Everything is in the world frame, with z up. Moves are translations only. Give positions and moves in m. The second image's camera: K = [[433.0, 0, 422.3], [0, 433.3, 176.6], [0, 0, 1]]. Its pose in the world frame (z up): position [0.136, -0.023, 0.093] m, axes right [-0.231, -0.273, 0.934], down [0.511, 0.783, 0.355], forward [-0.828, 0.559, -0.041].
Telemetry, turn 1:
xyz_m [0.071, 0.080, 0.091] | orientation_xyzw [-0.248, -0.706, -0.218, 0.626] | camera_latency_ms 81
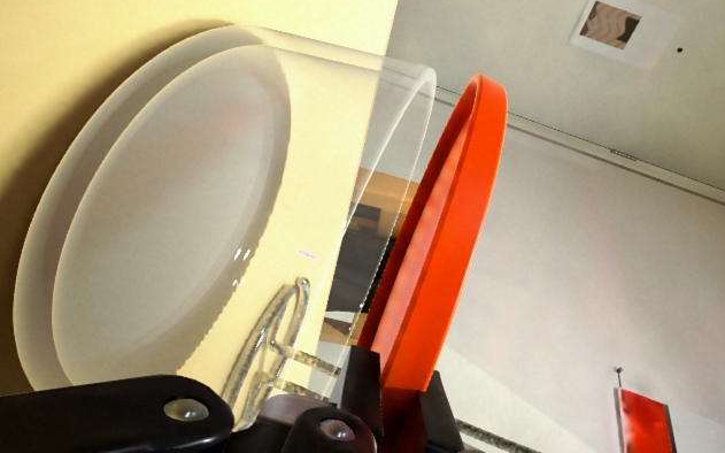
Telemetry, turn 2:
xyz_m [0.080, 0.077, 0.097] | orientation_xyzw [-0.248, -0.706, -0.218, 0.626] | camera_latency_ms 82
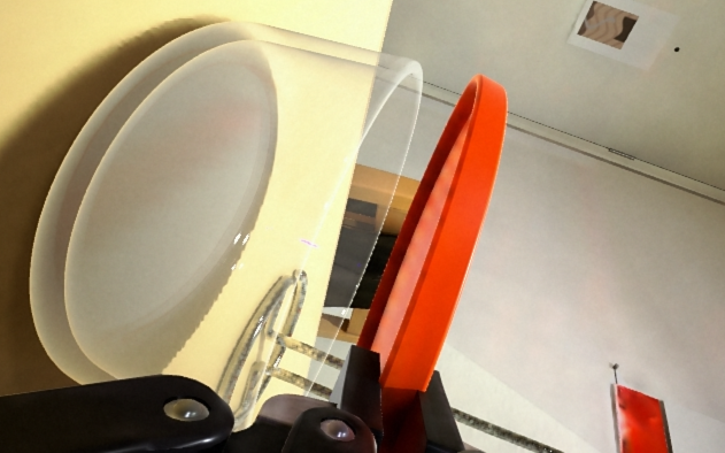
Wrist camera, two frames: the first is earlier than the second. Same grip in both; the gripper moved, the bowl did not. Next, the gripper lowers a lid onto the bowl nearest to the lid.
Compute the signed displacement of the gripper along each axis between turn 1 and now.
[0.009, -0.003, 0.006]

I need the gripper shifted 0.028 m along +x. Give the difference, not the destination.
[0.028, 0.000, 0.000]
